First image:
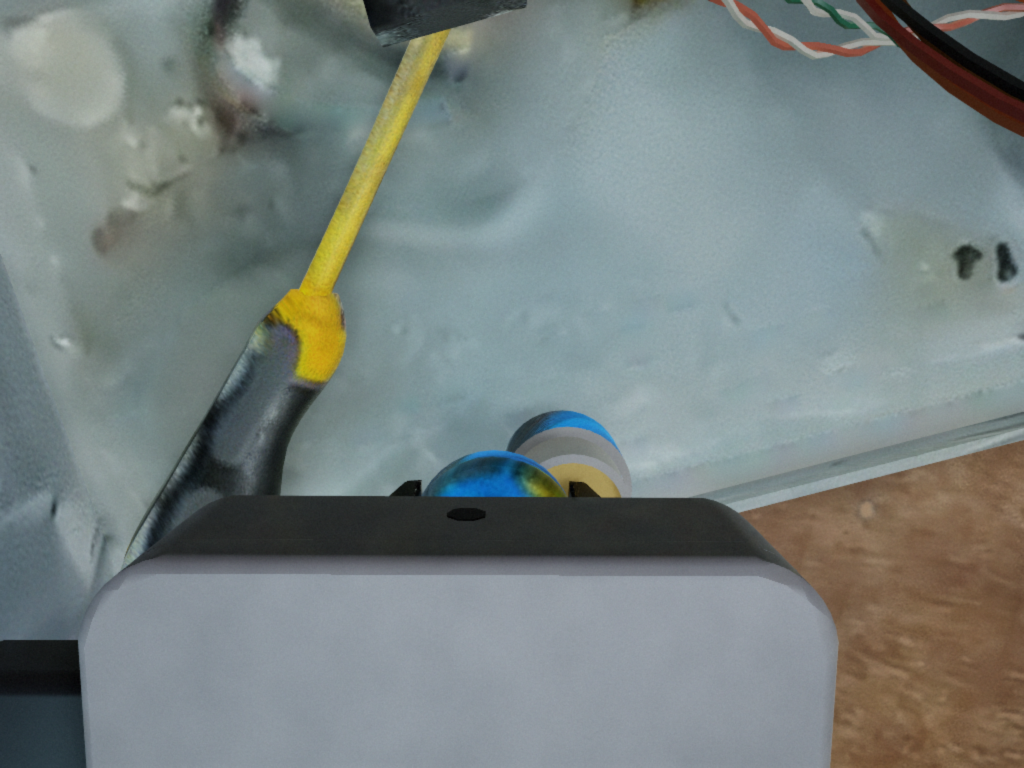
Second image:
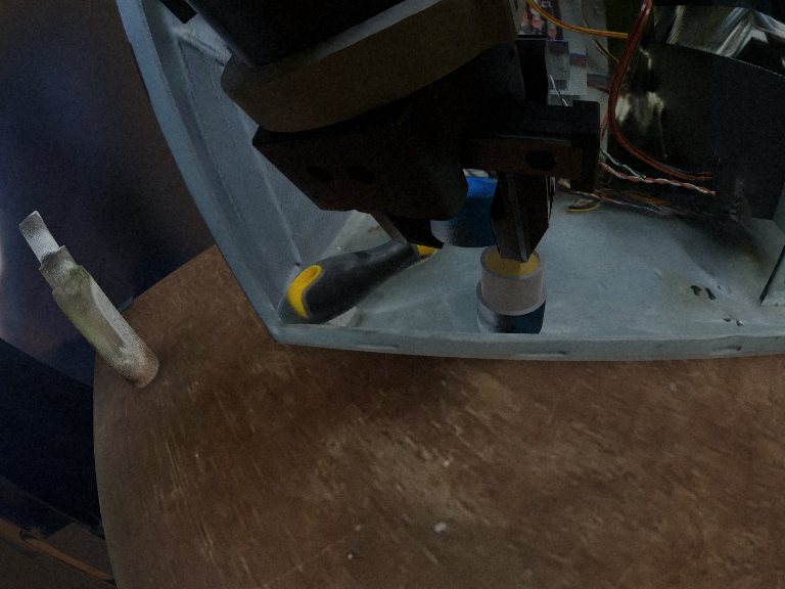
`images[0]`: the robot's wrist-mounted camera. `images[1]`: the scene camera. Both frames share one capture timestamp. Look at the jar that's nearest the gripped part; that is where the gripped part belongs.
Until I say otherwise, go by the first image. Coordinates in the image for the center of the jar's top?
[572, 513]
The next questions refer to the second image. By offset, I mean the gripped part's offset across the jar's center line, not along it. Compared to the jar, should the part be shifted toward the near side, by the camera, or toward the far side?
Toward the near side, 5.1 mm.
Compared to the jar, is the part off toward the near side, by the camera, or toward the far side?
Toward the far side, 5.1 mm.
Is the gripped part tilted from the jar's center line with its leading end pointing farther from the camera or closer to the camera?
closer
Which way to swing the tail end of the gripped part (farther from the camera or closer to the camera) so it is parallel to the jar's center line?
closer
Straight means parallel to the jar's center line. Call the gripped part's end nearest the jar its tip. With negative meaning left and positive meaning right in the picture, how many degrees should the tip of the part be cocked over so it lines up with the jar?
3°
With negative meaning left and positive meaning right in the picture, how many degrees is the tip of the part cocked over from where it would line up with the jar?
-3°
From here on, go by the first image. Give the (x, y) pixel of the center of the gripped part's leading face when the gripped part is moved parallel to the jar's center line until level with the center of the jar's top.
[494, 512]
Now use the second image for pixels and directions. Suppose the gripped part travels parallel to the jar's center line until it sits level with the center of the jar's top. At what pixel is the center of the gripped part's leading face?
[473, 252]
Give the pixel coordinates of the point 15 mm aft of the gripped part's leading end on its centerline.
[471, 195]
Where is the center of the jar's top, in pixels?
[512, 258]
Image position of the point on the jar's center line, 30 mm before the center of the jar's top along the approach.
[512, 192]
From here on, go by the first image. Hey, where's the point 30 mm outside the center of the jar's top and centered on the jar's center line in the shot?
[585, 566]
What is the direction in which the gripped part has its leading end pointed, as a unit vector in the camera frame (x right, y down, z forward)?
[-0.02, -0.01, 1.00]
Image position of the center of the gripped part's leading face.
[494, 529]
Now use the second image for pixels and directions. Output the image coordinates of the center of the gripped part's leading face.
[471, 230]
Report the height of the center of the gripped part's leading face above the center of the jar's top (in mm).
10.9 mm
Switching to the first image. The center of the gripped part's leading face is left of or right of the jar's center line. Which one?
left
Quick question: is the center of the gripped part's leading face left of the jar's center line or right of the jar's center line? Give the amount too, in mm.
left, 17.0 mm
